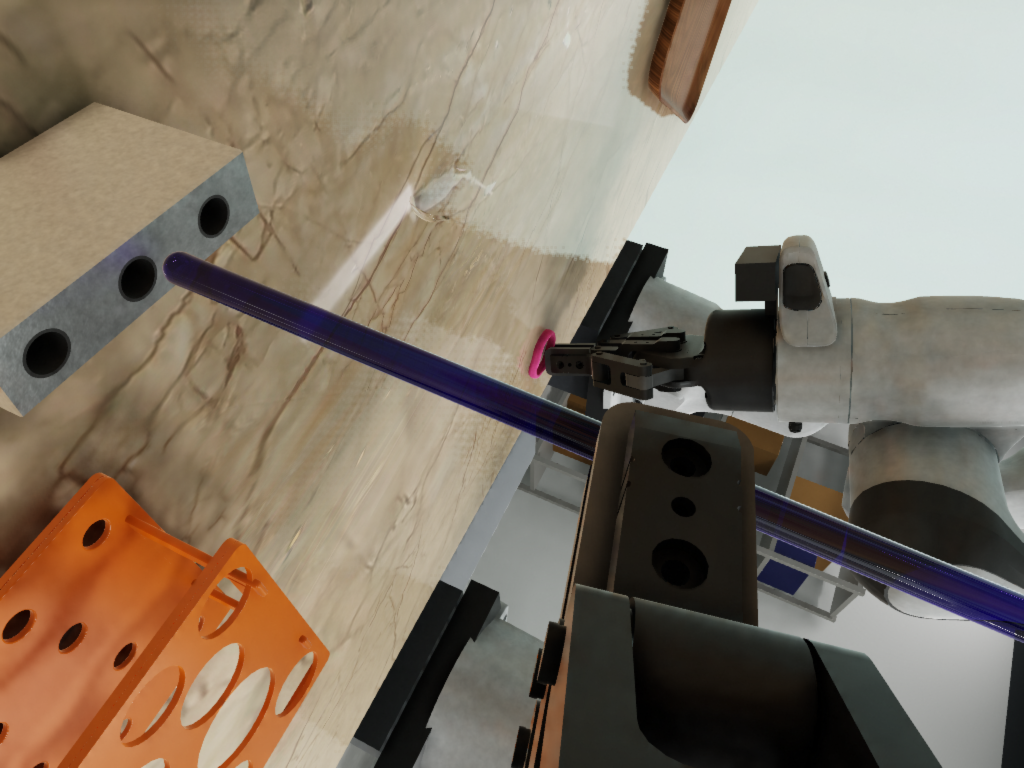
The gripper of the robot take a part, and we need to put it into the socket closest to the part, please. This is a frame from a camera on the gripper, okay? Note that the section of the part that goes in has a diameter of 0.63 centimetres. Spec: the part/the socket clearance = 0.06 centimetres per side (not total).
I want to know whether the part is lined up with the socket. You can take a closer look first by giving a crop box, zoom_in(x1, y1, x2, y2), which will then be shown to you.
zoom_in(50, 120, 270, 340)
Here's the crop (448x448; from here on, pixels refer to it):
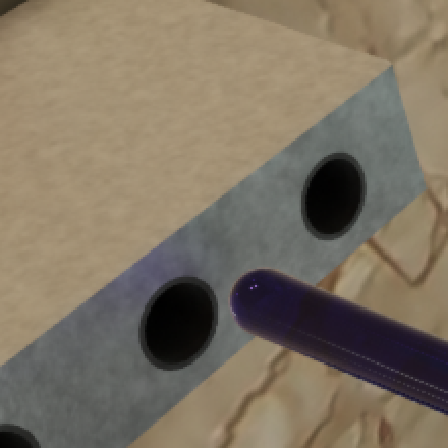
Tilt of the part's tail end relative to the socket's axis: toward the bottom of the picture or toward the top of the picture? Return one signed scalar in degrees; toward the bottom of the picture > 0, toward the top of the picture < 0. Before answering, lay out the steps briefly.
Leading end at (240, 292)
20 mm back along its center line: (417, 365)
If it were straight, that would be at (417, 361)
The difference has a component of 4.1 px toward the bottom of the picture
At about 11.34 px/mm, that's 4.1 / 11.34 = 0.4 mm
Its tail end leans asin(0.4 / 20) = 1° that way, so its leading end points toward the top of the picture
So: 1
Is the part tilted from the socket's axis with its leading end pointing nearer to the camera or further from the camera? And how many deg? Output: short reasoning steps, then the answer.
If it were straight, the part would be seen about 49° from end-on
It's seen about 50° from end-on
Its tail end leans 50 - 49 = 1° further from the camera, so its leading end points nearer to the camera
So: Nearer, 1 degree
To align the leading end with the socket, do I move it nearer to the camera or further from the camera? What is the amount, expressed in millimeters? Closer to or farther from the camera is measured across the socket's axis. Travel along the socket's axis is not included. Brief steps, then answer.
Leading end at (240, 292), socket at (179, 323)
Gap along the axis ≈ 2.3 mm
Pushed straight in, it lands at (221, 284)
Its miss has a component of 23.2 px further from the camera
Scale that way ≈ 8.26 px/mm
Offset = 23.2 / 8.26 = 2.8 mm
So: Nearer, 2.8 mm
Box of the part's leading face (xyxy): [216, 262, 263, 320]
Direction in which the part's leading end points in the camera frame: [-0.90, -0.36, 0.25]
